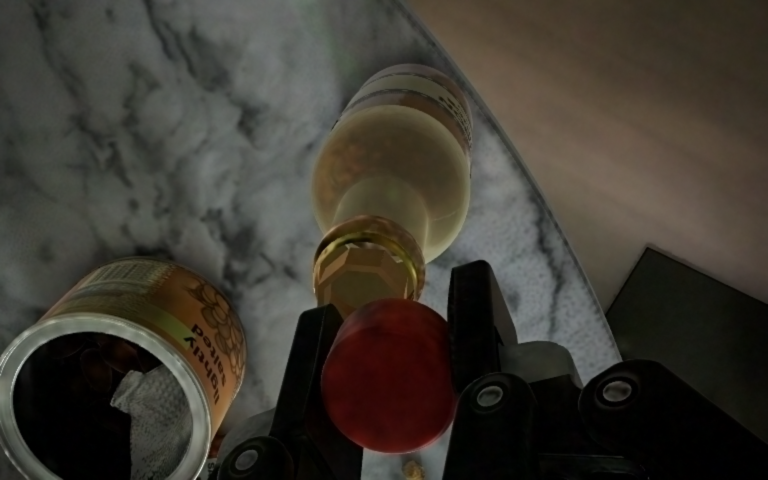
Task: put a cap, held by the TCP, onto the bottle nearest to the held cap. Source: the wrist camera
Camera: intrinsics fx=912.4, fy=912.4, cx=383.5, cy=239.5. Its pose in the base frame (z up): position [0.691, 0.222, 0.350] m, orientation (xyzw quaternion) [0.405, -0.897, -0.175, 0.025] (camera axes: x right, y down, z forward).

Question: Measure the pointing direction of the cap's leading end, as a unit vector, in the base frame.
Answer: [-0.04, 0.00, -1.00]
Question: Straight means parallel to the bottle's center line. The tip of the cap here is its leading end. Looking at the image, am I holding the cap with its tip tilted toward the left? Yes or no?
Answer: No
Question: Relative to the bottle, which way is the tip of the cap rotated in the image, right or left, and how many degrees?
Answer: Right, 1.9 degrees
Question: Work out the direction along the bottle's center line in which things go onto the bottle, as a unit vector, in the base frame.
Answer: [0.00, 0.00, -1.00]
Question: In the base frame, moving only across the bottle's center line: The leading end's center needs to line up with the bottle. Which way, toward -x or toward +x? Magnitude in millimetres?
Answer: +x, 7 mm
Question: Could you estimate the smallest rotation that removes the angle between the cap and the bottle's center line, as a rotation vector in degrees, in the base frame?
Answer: [0, -2, 0]
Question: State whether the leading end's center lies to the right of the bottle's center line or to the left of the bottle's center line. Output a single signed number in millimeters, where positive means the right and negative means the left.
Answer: 10
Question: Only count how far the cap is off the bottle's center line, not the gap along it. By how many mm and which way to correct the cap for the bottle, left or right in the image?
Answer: 10 mm left
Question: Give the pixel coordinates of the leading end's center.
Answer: [398, 358]
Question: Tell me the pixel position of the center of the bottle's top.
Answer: [360, 305]
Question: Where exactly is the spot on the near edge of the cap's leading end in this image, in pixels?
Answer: [413, 299]
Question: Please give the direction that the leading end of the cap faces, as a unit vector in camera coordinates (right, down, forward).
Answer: [0.12, -0.31, 0.94]
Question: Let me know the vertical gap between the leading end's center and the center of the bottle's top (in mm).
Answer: 23 mm
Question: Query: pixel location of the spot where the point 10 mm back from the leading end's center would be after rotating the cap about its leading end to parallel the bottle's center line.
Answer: [393, 384]
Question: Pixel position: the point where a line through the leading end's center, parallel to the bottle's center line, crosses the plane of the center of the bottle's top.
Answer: [407, 308]
